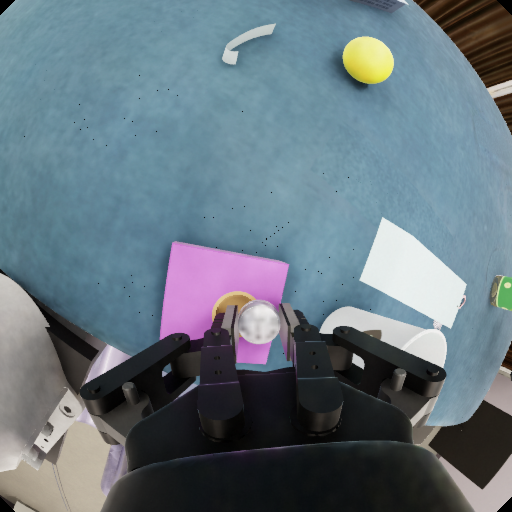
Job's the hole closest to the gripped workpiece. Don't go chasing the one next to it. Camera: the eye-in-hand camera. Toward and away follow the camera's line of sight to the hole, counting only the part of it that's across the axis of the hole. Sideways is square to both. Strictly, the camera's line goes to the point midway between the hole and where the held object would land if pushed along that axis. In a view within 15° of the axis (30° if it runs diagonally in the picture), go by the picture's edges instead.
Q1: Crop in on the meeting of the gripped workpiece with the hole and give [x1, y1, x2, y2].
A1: [180, 230, 330, 380]
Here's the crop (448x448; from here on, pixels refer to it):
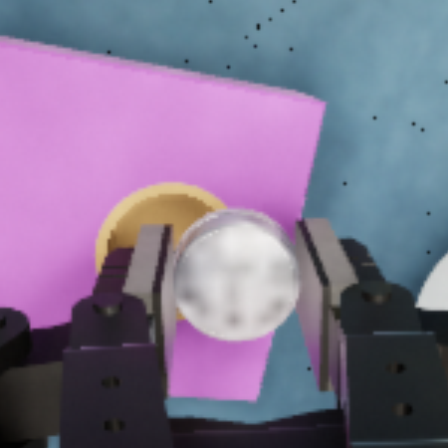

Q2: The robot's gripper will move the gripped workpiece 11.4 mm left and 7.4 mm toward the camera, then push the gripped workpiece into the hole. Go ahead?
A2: Not yet. Swing the gripped workpiece's back end 10 degrees right and 8 degrees away from the camera, pivoting on its leading end. Then make that move, and push it straight in.

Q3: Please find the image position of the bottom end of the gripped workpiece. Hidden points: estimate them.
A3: (235, 266)

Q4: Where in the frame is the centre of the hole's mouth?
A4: (169, 254)

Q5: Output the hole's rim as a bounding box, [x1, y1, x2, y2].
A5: [106, 194, 231, 312]

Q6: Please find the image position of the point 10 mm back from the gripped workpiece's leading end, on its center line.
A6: (236, 282)

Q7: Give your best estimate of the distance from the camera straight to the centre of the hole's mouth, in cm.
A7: 16.8 cm

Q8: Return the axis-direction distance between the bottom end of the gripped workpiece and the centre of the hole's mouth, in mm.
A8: 7.7 mm

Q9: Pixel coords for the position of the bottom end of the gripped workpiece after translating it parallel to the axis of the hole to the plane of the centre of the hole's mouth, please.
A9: (227, 255)
